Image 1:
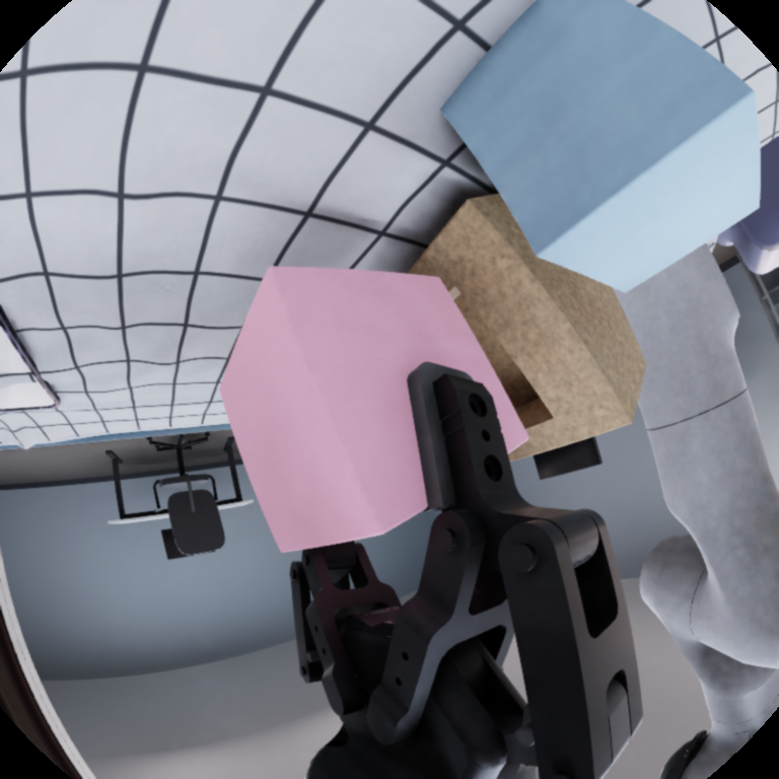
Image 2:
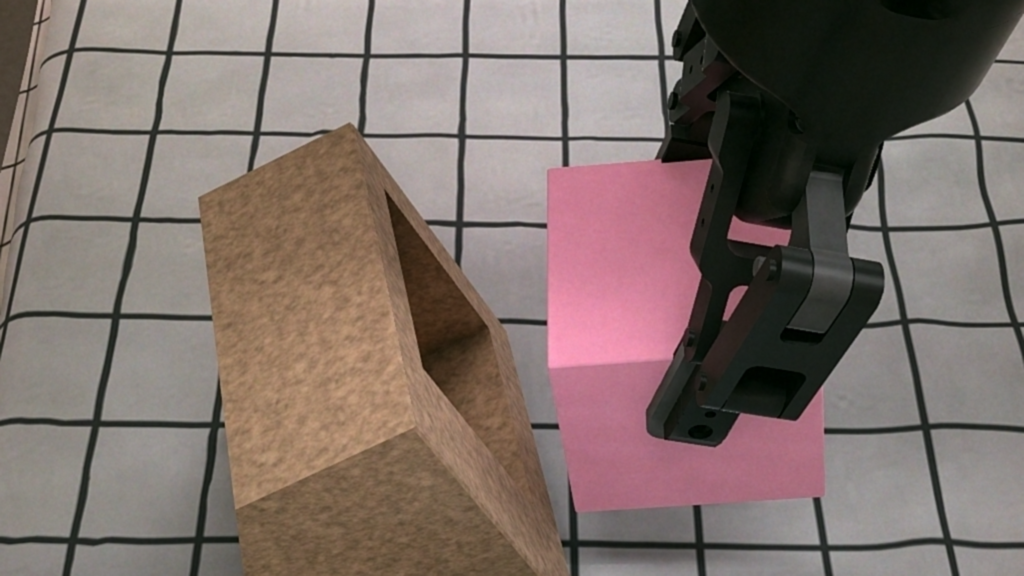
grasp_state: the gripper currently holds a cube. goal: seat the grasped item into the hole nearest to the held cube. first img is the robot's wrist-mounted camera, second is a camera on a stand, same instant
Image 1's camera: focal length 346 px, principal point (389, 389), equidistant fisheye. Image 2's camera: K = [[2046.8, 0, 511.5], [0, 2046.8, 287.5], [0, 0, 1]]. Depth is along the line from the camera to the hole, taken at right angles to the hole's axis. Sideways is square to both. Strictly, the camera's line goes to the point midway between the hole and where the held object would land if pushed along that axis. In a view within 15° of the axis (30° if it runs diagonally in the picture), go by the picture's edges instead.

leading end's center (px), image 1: (424, 394)
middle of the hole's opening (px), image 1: (458, 382)
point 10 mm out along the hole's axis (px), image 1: (447, 393)
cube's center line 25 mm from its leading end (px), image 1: (381, 407)
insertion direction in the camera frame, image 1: [0.66, -0.51, 0.55]
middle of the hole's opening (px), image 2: (458, 346)
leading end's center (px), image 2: (561, 341)
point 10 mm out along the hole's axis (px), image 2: (489, 331)
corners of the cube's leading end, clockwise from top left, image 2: (546, 167), (573, 320), (575, 513), (547, 367)
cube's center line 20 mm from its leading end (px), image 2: (632, 336)
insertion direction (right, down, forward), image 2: [-0.89, 0.42, 0.18]
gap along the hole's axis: 27.5 mm
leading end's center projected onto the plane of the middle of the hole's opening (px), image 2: (474, 381)
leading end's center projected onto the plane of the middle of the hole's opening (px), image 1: (459, 364)
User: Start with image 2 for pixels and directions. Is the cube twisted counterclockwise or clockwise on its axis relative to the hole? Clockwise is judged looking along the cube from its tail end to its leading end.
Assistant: counterclockwise
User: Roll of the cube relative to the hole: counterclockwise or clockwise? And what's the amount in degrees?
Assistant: 2° counterclockwise
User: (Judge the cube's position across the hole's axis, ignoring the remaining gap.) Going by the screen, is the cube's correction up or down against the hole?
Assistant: The correction is up on the screen.
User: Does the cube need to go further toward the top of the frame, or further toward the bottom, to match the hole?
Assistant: Further toward the top
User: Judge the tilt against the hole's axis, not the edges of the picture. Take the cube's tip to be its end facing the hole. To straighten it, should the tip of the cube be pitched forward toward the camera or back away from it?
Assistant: The tip should be pitched back away from the camera.
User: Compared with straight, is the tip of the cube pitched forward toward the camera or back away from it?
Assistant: The tip is pitched forward toward the camera.
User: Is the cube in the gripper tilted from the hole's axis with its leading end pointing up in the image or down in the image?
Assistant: up
